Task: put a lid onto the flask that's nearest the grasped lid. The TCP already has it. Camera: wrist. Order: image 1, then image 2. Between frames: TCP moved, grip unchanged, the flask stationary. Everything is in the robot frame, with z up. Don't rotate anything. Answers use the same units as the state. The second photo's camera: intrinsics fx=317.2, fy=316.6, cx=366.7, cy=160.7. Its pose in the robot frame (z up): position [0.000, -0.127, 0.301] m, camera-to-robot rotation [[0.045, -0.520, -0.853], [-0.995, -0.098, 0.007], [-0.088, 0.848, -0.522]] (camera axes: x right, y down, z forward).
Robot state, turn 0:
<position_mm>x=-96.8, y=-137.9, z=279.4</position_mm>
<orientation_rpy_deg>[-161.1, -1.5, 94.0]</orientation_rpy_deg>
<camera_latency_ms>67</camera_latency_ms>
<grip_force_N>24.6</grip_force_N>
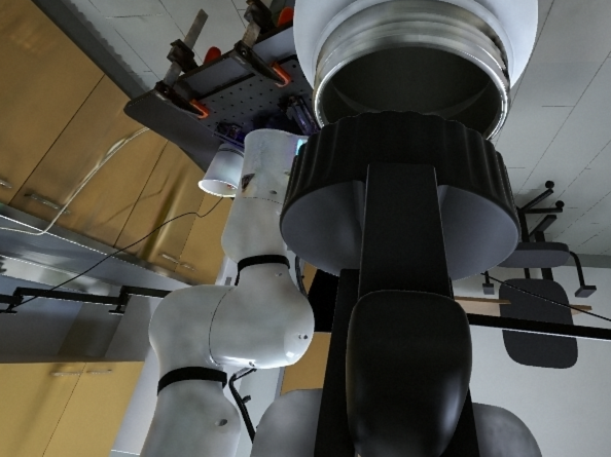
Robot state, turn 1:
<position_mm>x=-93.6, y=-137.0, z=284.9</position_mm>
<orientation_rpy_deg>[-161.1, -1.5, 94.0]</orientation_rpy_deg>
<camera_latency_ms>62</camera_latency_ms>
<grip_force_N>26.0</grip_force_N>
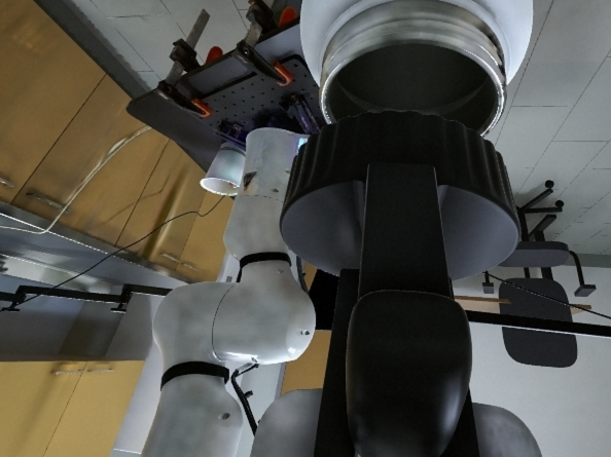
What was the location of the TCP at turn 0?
x=-96.8, y=-137.9, z=279.4
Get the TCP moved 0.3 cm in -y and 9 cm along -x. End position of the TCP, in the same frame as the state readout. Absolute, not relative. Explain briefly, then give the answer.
Now at x=-93.6, y=-137.0, z=284.9
Move by x=-90.0, y=-3.0, z=0.0
x: -93.6 - 90.0 = -183.6
y: -137.0 - 3.0 = -140.0
z: 284.9 + 0.0 = 284.9
=> x=-183.6, y=-140.0, z=284.9
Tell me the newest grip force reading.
26.0 N
